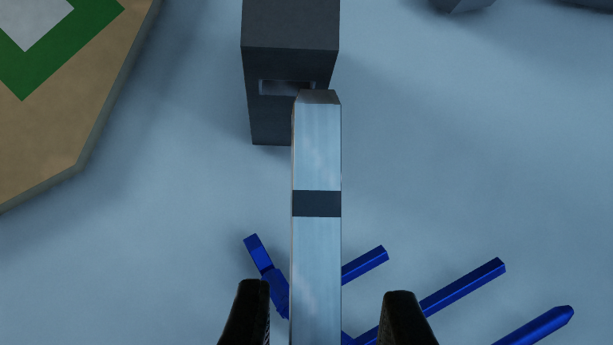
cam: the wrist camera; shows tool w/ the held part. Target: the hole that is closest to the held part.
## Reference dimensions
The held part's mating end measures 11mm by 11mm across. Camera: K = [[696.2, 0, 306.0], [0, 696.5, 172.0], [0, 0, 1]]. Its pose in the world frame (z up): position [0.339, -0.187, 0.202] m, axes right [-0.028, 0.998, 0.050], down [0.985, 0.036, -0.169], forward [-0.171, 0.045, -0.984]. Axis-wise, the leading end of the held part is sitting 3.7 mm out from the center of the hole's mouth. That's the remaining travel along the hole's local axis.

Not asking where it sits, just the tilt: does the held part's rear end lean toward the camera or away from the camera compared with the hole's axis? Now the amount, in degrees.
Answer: 1° toward

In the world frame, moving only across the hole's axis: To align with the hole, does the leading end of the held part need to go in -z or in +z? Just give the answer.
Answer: -z

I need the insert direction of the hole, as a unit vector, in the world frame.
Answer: [-1.00, 0.00, 0.00]

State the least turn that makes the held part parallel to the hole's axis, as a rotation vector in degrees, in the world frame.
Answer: [0, 1, -1]

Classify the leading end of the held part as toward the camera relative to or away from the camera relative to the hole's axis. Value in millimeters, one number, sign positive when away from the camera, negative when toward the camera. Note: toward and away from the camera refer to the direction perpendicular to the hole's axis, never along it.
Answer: -9

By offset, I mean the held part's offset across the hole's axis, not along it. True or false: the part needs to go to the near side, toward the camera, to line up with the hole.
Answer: False

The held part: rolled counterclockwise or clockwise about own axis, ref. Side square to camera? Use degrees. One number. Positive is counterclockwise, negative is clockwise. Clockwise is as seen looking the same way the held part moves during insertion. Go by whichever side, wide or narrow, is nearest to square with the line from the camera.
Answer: -4
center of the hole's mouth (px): [286, 88]
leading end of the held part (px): [315, 93]
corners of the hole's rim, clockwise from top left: [260, 79], [313, 81], [310, 96], [261, 94]
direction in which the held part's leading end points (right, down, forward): [0.01, -0.98, 0.18]
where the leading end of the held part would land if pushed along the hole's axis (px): [316, 78]
